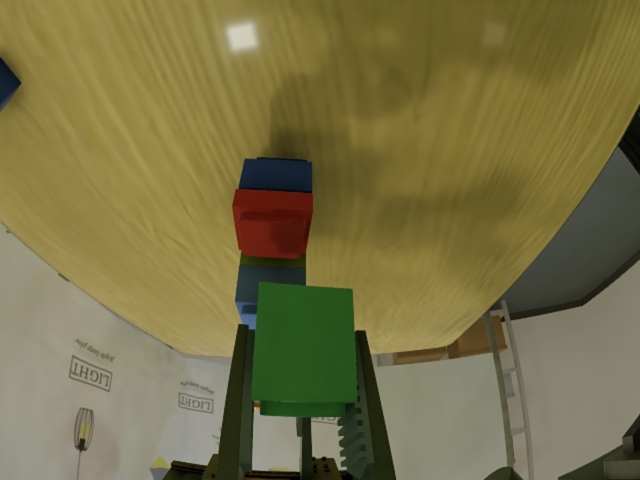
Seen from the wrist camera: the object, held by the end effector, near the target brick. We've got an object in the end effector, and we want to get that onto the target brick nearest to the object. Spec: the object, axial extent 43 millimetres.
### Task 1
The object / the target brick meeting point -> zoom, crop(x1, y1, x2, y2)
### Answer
crop(160, 170, 450, 460)
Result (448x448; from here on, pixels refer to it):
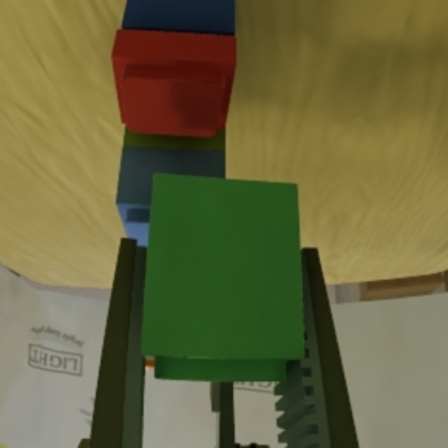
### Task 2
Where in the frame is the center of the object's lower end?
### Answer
[218, 203]
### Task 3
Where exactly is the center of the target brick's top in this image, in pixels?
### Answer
[171, 110]
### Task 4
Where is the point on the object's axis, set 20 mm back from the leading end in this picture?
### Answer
[216, 282]
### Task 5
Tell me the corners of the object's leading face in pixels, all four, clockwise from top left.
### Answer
[153, 172], [298, 182], [267, 227], [154, 219]
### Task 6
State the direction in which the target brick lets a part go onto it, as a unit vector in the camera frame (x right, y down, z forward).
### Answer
[-0.01, -0.83, 0.56]
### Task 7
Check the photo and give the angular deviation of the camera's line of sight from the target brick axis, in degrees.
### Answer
56
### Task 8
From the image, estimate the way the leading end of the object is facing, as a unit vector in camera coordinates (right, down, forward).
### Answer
[0.00, -0.84, 0.54]
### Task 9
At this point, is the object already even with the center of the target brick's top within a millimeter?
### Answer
No
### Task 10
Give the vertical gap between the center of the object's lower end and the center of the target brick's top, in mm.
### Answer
26.1
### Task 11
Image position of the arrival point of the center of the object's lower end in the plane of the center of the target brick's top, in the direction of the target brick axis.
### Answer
[219, 116]
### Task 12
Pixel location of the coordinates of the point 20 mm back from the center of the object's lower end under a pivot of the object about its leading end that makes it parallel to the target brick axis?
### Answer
[217, 282]
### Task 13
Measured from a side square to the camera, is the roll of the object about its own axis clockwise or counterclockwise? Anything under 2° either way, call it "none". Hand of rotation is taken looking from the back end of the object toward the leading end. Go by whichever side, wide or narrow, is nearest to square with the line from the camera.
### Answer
Clockwise
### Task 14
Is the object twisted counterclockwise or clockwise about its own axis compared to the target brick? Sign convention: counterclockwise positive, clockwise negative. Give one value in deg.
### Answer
-3
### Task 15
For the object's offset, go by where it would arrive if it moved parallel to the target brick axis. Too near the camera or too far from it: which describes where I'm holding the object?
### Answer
Too far from it.
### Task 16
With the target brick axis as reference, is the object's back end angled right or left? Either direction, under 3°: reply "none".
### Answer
none
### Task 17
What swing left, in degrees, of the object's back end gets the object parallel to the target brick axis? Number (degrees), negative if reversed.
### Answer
-1
